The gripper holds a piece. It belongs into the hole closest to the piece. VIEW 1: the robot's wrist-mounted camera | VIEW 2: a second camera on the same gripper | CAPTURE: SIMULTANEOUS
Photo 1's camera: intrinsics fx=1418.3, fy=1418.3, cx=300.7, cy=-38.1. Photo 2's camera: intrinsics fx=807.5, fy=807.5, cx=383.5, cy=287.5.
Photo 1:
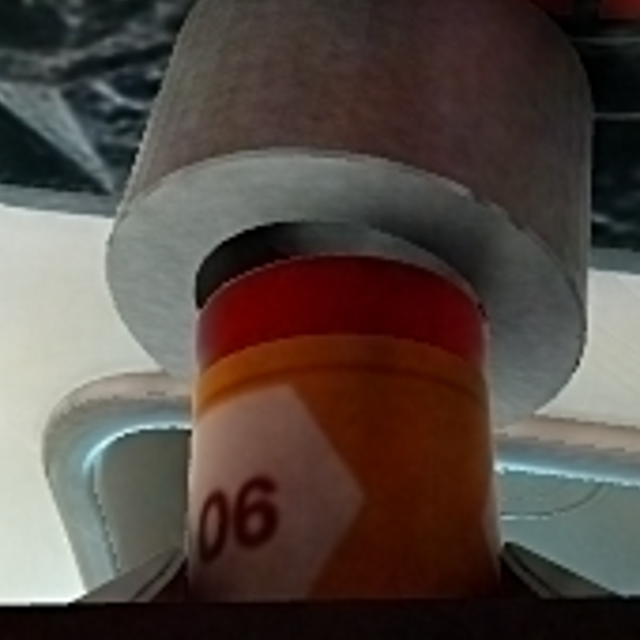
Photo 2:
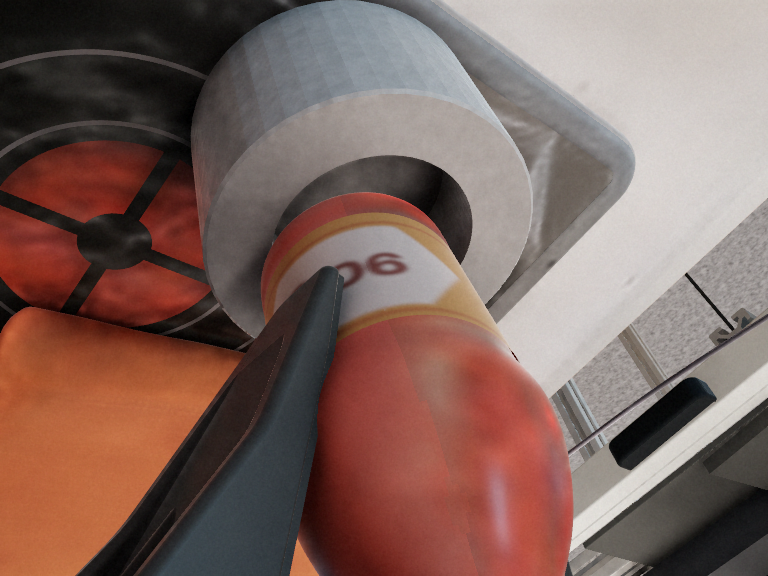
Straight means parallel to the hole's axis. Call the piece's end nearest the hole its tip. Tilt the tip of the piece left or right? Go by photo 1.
Right
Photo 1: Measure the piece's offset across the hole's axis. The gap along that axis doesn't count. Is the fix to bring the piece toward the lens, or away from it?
Away from the lens, 5.7 mm.
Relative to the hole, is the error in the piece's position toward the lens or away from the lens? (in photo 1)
Toward the lens
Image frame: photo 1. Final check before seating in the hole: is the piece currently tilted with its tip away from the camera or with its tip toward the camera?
It is tilted with its tip 7° toward the camera.
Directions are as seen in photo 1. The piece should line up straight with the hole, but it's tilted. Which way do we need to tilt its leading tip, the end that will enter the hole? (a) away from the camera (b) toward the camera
a
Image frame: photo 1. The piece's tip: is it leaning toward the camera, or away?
toward
